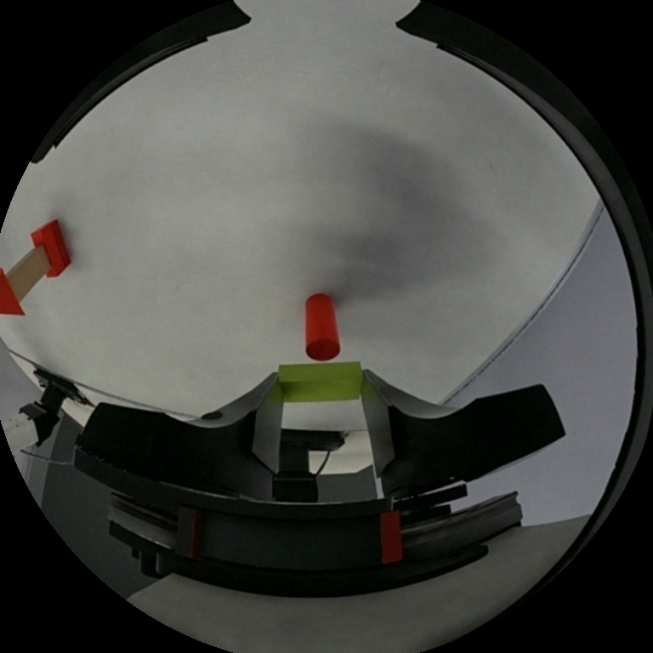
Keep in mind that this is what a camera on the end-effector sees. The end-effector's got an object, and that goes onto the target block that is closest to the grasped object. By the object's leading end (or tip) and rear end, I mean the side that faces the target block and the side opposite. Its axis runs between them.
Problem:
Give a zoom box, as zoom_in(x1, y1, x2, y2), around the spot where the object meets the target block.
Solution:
zoom_in(260, 300, 370, 410)
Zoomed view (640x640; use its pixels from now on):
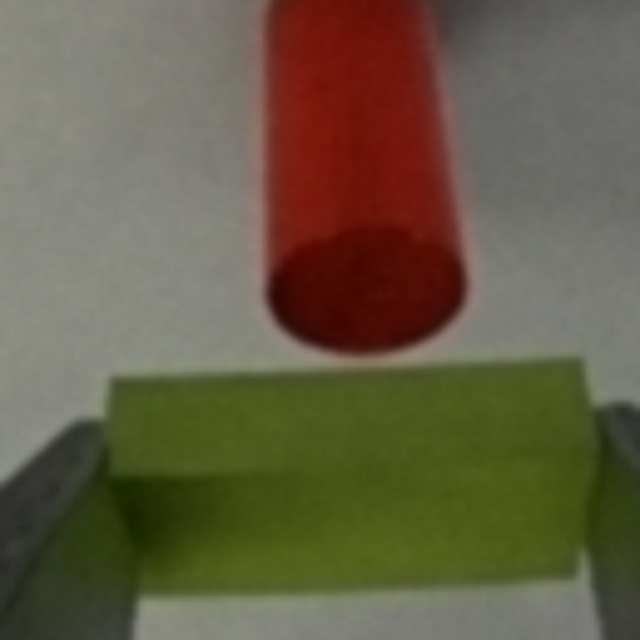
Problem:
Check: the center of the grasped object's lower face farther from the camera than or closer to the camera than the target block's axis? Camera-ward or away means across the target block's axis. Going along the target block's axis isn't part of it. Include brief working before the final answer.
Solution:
Leading end at (350, 437), target block at (367, 297)
Gap along the axis ≈ 18.5 mm
Pushed straight on, it lands at (342, 308)
Its miss has a component of 9.3 px farther from the camera
Scale that way ≈ 5.23 px/mm
Offset = 9.3 / 5.23 = 1.8 mm
Answer: Farther
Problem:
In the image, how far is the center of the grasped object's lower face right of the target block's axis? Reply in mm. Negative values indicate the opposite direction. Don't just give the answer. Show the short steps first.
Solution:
Leading end at (350, 437), target block at (367, 297)
Gap along the axis ≈ 18.5 mm
Pushed straight on, it lands at (342, 308)
Its miss has a component of 26.2 px left
Scale that way ≈ 8.36 px/mm
Offset = 26.2 / 8.36 = 3.1 mm
Answer: -3.1
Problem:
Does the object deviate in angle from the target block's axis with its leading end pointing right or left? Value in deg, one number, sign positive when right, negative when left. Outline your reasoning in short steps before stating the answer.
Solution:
Leading end at (350, 437)
10 mm back along its center line: (352, 512)
If it were straight, that would be at (355, 514)
The difference has a component of 2.2 px left
At about 9.33 px/mm, that's 2.2 / 9.33 = 0.2 mm
Its rear end leans asin(0.2 / 10) = 1° that way, so its leading end points right
Answer: 1
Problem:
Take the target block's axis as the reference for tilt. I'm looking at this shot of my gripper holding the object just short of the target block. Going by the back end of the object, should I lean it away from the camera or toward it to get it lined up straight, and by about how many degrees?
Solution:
Away from the camera, 2°
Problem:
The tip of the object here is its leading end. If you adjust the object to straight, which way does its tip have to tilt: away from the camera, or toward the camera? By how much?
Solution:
Toward the camera, 2 degrees
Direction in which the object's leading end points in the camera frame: [-0.04, -0.68, 0.74]
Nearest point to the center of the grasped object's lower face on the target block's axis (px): (377, 426)
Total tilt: 3°
